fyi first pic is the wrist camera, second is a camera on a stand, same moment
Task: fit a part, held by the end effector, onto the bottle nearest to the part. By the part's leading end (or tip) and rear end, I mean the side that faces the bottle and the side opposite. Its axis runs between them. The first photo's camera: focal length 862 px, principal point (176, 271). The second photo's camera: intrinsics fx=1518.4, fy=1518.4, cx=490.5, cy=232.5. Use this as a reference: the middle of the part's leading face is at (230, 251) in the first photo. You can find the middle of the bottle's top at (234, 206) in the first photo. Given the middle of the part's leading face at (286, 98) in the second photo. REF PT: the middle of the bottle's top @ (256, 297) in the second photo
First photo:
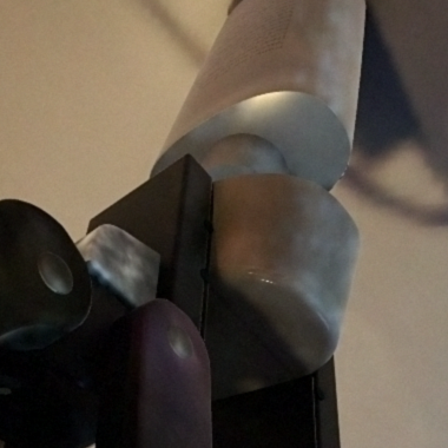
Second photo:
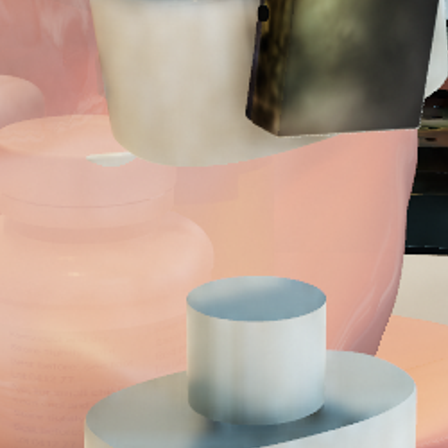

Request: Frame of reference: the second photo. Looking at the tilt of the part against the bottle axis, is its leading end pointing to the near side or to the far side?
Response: Far side

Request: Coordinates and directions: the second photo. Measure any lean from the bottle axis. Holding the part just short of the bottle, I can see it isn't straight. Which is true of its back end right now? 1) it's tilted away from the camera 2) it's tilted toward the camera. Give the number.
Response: 2

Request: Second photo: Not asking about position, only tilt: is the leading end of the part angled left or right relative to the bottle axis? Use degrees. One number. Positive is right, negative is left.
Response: +7

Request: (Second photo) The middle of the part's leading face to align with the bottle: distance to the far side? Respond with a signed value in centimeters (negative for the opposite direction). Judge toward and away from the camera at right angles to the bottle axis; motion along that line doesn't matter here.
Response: -0.57

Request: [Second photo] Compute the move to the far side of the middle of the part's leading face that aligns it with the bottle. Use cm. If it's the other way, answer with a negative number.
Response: -0.57

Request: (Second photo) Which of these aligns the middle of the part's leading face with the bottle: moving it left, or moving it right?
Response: Left

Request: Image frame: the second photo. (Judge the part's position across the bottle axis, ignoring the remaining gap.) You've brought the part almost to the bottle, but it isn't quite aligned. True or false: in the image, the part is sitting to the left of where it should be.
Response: False
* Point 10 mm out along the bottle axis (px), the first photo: (226, 232)
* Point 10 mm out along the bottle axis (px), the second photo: (257, 224)
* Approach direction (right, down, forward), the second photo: [-0.05, 0.96, 0.29]
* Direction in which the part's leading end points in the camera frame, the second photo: [0.04, 0.87, 0.49]
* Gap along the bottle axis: 2.53 cm
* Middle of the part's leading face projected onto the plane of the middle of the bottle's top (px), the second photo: (284, 283)
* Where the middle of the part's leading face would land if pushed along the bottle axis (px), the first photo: (250, 179)

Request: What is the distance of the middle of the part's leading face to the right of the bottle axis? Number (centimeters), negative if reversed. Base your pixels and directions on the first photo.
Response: +0.16

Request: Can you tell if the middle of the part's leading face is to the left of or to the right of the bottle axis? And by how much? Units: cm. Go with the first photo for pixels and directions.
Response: Right, 0.16 cm
